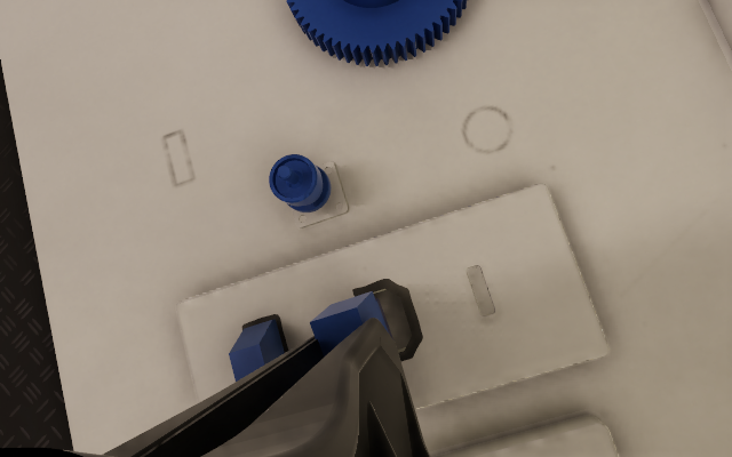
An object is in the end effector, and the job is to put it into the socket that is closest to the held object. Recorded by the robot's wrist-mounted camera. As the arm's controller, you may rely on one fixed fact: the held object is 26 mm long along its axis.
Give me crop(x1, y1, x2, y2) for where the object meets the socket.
crop(310, 270, 440, 400)
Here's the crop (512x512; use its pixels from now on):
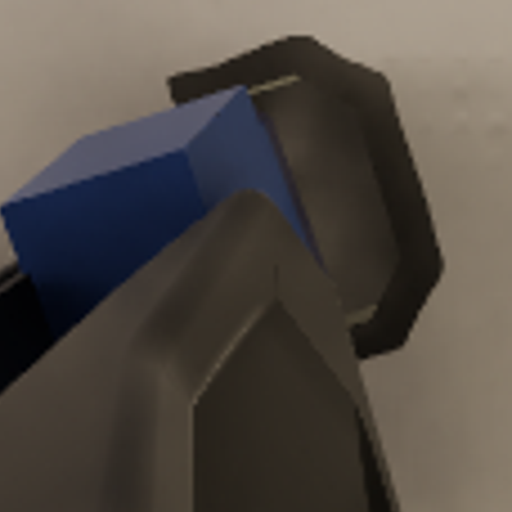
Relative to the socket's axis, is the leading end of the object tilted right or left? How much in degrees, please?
Can't tell exactly from this view: probably between 17.0 deg left and 20.0 deg right. I'd look again from closer, or from another side.
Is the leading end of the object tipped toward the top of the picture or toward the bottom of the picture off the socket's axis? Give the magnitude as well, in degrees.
Unclear from this view: somewhere between 39.0 deg up and 1.0 deg up. A closer look or another angle would help.
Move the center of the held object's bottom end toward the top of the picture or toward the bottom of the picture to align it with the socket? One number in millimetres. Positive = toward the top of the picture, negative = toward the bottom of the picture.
0.7
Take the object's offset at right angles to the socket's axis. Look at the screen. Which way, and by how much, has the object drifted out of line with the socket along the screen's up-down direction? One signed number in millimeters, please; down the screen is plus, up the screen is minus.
+0.7 mm
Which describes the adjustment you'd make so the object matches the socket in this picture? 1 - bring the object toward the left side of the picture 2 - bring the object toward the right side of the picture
2
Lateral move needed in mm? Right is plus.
4.0 mm
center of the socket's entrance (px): (312, 202)
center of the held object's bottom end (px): (249, 215)
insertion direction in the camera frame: [0.16, 0.13, 0.98]
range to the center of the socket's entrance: 14.2 cm
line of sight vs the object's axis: 21.5 deg
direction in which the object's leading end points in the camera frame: [0.24, -0.11, 0.97]
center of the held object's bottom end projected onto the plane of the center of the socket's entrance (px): (258, 211)
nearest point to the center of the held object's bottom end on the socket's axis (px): (305, 206)
